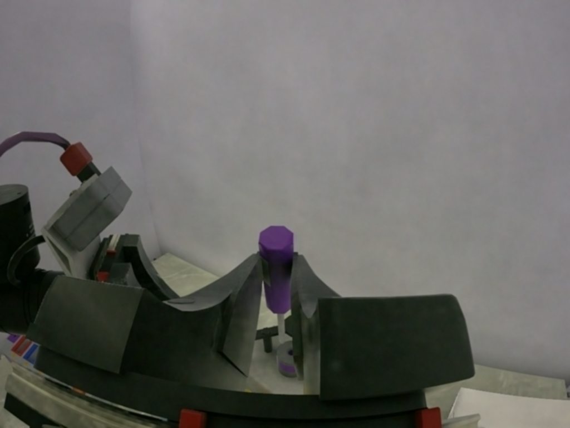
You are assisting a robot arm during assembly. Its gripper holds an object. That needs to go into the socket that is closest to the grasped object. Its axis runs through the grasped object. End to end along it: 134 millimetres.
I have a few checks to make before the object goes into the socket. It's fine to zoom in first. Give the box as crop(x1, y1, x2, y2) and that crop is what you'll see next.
crop(240, 290, 340, 390)
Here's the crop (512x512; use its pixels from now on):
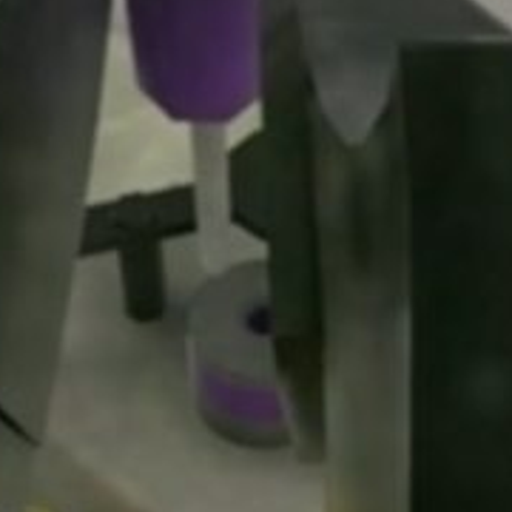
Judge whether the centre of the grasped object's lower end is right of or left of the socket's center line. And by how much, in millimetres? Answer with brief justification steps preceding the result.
Lower end at (216, 268), socket at (265, 315)
Gap along the axis ≈ 15.2 mm
Pushed straight in, it lands at (218, 320)
Its miss has a component of 46.5 px left
Scale that way ≈ 5.67 px/mm
Offset = 46.5 / 5.67 = 8.2 mm
Answer: 8.2 mm left
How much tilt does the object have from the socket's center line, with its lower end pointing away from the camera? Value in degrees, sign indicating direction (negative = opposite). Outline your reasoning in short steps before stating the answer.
If it were straight, the object would be seen about 40° from end-on
It's seen about 22° from end-on
Its rear end leans 40 - 22 = 18° towards the camera, so its lower end points away from the camera
Answer: 18
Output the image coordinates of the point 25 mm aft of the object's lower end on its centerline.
(212, 210)
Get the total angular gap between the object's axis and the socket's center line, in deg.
18
